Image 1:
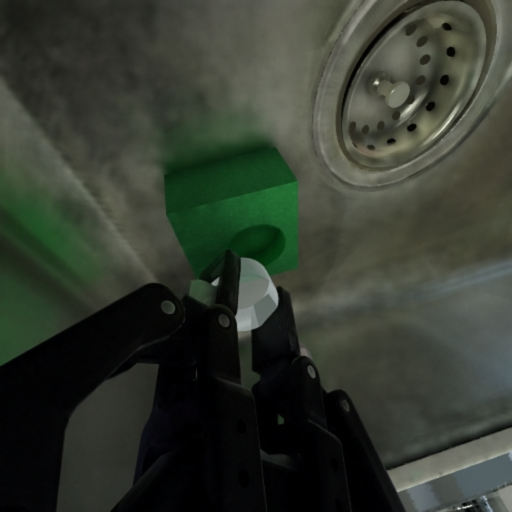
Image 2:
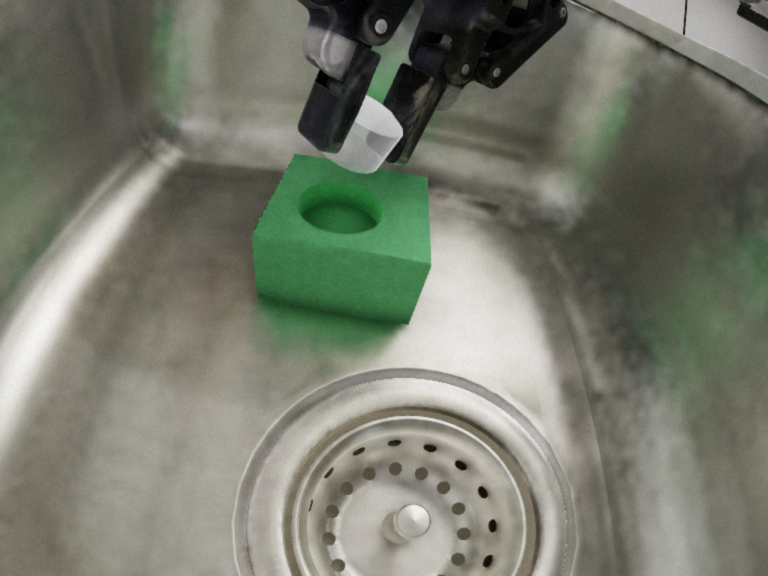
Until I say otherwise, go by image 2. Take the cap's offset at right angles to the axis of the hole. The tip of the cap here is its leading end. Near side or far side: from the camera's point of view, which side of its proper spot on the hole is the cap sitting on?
Far side

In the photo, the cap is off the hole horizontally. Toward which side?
The left side

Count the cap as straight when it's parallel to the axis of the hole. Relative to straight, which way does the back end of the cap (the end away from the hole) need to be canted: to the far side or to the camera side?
Far side

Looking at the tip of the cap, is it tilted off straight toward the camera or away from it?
Away

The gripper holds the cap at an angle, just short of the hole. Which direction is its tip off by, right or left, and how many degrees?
Left, 22 degrees
